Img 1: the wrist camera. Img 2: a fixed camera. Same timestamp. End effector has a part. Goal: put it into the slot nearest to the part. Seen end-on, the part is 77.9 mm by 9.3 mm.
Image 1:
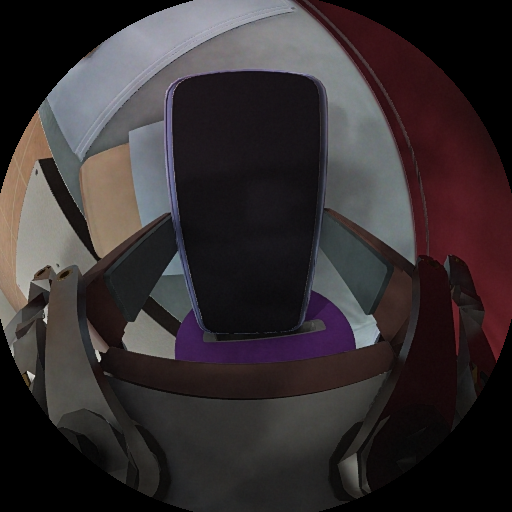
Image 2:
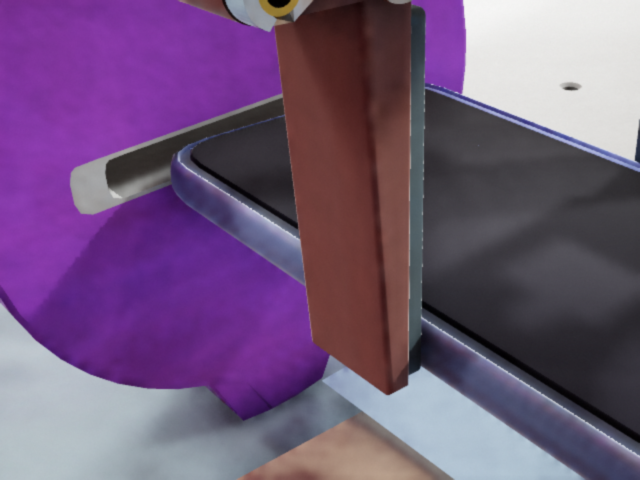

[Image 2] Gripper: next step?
Turn the part 3 degrees counterclockwise, as seen from its tail end. Move the part 4 mm down in the image and 10 mm towards the camera. Then guide it straight in.
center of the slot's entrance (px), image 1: [265, 332]
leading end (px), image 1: [251, 330]
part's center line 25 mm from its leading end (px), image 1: [250, 307]
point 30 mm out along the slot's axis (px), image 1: [266, 303]
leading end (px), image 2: [293, 125]
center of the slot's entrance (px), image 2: [256, 127]
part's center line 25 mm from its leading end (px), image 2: [358, 158]
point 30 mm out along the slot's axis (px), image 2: [335, 168]
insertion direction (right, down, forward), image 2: [-0.61, -0.38, 0.70]
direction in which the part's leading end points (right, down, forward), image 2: [-0.60, -0.37, 0.71]
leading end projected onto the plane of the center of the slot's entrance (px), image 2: [292, 125]
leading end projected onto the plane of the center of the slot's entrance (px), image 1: [251, 330]
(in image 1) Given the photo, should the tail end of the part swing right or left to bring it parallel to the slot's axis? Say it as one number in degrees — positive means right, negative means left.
-1
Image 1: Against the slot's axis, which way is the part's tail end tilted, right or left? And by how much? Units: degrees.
1 degree right
